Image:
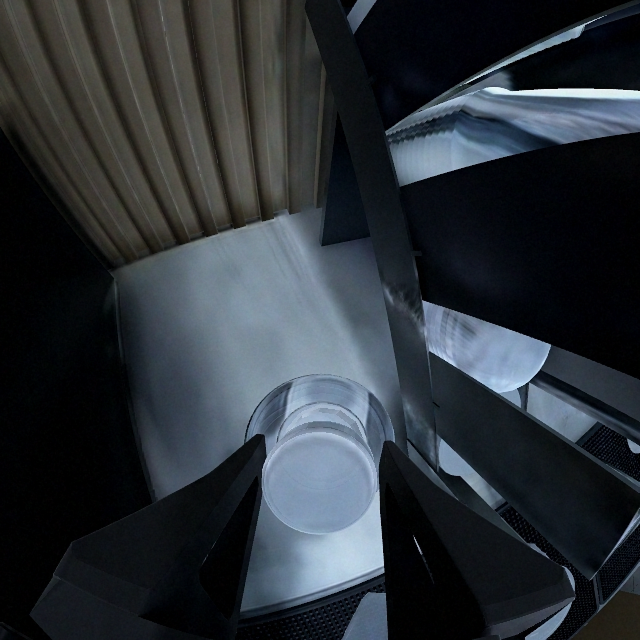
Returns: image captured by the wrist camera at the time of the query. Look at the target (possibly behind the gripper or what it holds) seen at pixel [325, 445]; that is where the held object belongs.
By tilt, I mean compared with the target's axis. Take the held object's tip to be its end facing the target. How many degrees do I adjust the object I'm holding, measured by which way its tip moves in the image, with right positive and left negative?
-3.3°
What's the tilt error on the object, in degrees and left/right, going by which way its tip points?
3.3° right
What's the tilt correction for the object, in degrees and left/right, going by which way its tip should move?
3.3° left
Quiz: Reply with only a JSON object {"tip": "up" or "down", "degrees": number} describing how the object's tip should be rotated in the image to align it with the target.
{"tip": "down", "degrees": 7.4}
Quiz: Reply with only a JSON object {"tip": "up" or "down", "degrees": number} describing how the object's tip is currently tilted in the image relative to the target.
{"tip": "up", "degrees": 7.4}
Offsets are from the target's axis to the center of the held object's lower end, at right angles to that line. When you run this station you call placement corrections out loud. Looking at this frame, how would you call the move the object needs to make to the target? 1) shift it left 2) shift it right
2
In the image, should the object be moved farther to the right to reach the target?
Yes
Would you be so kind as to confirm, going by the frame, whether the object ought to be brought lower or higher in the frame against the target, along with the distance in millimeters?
Higher, 11.2 mm
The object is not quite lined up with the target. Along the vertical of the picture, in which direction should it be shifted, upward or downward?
Upward
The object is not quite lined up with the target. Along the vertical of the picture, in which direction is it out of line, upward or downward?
Downward
